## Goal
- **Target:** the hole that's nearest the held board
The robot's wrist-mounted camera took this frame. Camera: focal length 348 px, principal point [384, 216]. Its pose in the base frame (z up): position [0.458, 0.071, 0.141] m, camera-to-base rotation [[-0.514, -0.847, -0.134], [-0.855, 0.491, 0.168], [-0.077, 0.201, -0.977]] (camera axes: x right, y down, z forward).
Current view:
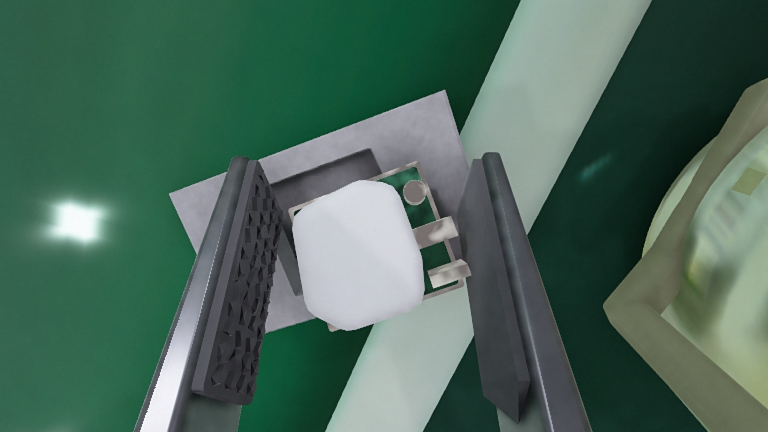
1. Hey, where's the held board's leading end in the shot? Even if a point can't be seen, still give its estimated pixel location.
[377, 245]

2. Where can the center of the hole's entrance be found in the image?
[333, 225]

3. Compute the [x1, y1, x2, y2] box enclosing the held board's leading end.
[289, 159, 469, 330]

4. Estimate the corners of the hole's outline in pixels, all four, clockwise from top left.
[250, 190], [375, 145], [415, 259], [295, 296]

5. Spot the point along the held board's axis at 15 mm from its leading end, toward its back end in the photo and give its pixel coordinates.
[371, 249]

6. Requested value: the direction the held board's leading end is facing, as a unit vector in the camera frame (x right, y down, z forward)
[0.08, 0.02, 1.00]

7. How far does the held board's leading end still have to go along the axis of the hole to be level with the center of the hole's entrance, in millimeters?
13 mm

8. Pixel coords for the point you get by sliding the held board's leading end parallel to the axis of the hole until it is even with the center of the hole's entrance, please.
[381, 233]

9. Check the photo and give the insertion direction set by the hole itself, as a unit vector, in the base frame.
[0.00, 0.00, -1.00]

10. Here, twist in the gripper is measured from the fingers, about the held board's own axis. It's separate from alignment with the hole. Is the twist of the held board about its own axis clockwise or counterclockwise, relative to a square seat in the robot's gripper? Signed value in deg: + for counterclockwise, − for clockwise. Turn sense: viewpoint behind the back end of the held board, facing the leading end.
19

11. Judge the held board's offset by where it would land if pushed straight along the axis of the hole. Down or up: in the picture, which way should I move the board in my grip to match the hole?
up

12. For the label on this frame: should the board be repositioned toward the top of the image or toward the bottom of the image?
Top

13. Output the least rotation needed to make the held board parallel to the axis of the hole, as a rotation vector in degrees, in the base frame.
[-6, -11, 0]

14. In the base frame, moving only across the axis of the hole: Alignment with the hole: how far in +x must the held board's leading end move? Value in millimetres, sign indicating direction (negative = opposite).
11

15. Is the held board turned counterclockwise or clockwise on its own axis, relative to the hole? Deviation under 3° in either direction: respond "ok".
ok

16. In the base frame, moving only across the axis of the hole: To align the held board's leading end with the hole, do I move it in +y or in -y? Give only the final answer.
+y

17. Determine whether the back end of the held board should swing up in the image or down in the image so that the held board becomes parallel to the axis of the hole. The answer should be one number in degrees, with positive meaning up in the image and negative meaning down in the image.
-13

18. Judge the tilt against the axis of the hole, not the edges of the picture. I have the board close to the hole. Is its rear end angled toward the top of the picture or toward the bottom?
Top

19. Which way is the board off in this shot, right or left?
It's off to the right.

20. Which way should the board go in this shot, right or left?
It should go left.
